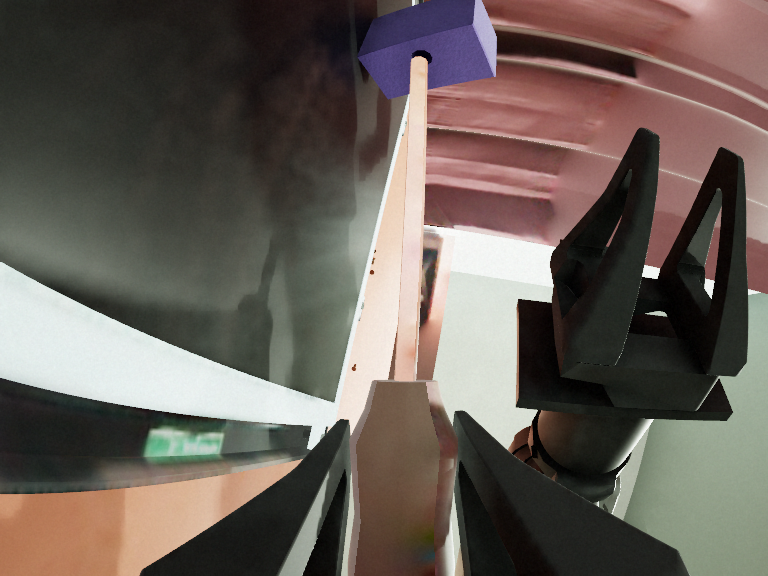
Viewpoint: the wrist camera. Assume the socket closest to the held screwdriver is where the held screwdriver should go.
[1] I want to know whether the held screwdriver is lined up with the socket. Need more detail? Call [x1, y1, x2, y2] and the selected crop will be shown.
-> [390, 10, 490, 110]
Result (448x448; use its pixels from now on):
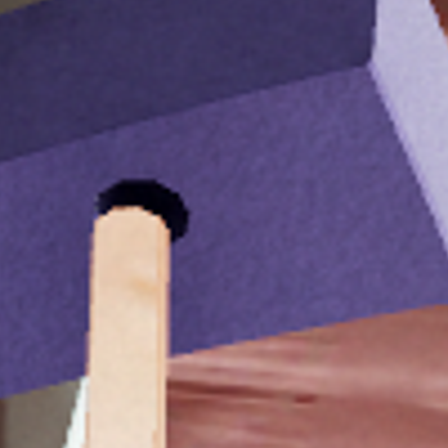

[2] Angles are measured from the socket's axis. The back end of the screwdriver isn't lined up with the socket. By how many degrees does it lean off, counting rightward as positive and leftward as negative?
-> +10°

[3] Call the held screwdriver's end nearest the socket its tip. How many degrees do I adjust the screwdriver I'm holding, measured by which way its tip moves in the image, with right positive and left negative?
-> 10°

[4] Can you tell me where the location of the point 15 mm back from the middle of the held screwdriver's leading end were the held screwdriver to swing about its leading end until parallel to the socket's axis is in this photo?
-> (101, 348)

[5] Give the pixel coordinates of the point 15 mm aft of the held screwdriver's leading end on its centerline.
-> (131, 369)

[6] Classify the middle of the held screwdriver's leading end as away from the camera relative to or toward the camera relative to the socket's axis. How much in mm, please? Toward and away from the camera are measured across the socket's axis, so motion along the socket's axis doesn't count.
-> Toward, 3.5 mm

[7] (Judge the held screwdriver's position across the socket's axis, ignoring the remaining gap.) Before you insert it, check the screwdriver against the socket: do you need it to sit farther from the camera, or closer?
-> Farther

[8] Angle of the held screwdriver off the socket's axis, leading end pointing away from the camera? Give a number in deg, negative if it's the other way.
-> -7

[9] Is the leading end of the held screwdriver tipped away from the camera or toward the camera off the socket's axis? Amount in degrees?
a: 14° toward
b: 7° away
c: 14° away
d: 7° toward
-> d

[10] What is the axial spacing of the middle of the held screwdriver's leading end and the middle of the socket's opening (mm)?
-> 7.0 mm

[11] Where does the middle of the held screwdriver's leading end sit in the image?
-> (130, 231)

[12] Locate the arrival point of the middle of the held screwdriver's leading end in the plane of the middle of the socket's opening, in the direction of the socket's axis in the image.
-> (142, 183)

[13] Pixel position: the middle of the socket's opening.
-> (141, 215)

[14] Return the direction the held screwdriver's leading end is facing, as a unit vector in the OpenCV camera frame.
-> [0.04, -0.98, 0.18]

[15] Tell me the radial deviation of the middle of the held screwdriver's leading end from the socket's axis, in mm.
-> 3.6 mm
